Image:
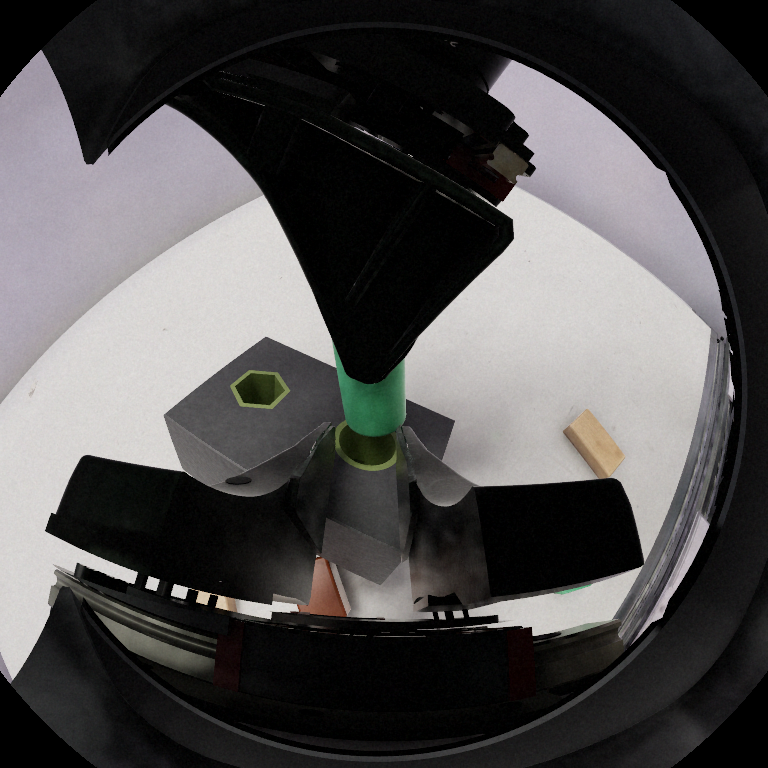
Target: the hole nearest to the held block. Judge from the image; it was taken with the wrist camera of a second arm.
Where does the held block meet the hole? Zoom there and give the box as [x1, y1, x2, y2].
[300, 370, 440, 510]
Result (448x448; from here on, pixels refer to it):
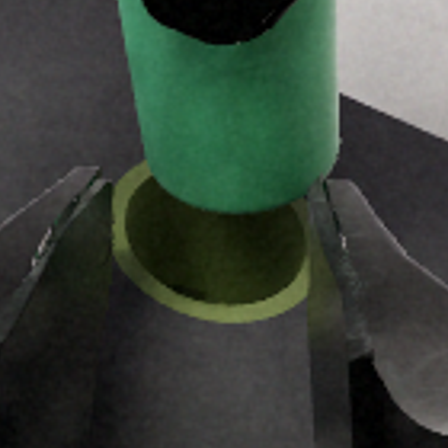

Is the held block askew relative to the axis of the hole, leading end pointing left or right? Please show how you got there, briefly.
Leading end at (242, 149)
20 mm back along its center line: (232, 49)
If it were straight, that would be at (271, 54)
The difference has a component of 38.7 px left
At about 6.88 px/mm, that's 38.7 / 6.88 = 5.6 mm
Its tail end leans asin(5.6 / 20) = 16° that way, so its leading end points right
Answer: Right

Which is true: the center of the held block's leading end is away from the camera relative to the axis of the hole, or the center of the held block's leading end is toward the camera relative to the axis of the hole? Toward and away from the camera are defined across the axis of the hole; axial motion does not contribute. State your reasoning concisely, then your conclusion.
Leading end at (242, 149), hole at (216, 230)
Gap along the axis ≈ 18.8 mm
Pushed straight in, it lands at (219, 224)
Its miss has a component of 6.8 px away from the camera
Scale that way ≈ 4.42 px/mm
Offset = 6.8 / 4.42 = 1.5 mm
Answer: Away

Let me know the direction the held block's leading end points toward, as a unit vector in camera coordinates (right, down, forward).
[0.06, 0.79, 0.62]
